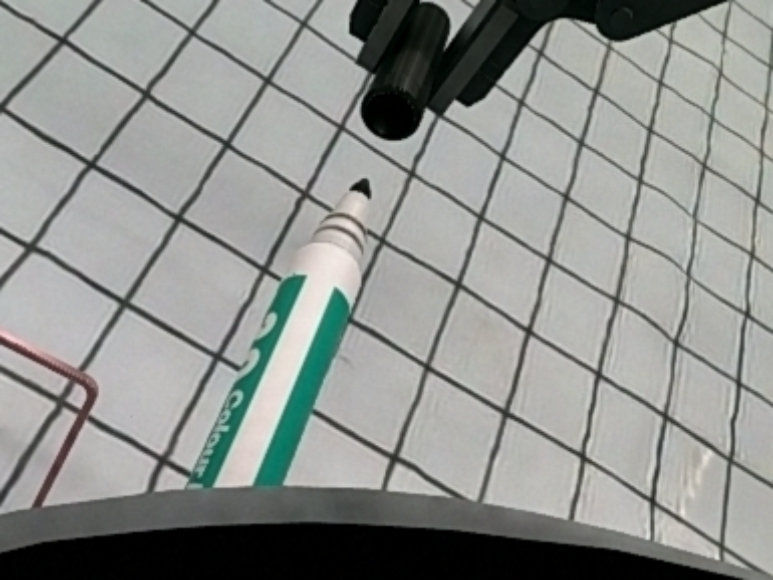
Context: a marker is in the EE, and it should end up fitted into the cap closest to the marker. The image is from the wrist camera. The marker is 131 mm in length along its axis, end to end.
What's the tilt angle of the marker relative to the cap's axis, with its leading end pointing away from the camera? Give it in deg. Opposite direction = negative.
-0.9
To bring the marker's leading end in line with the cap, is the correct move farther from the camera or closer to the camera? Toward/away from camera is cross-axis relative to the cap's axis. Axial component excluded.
farther
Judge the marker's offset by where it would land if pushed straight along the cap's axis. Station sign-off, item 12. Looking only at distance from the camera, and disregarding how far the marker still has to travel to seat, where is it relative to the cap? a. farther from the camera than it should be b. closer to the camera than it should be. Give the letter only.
b
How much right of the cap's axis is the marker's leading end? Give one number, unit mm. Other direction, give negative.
0.6
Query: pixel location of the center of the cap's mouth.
(389, 115)
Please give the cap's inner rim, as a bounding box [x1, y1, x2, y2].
[365, 92, 414, 136]
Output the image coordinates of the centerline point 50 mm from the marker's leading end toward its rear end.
(299, 334)
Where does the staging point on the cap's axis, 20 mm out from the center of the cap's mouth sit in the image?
(369, 163)
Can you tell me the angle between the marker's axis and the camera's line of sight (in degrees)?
41.7°
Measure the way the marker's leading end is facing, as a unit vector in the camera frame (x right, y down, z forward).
[0.31, -0.79, 0.53]
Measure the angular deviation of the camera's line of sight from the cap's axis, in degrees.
36.8°
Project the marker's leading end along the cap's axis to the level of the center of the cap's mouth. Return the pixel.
(395, 107)
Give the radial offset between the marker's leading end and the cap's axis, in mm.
3.0 mm
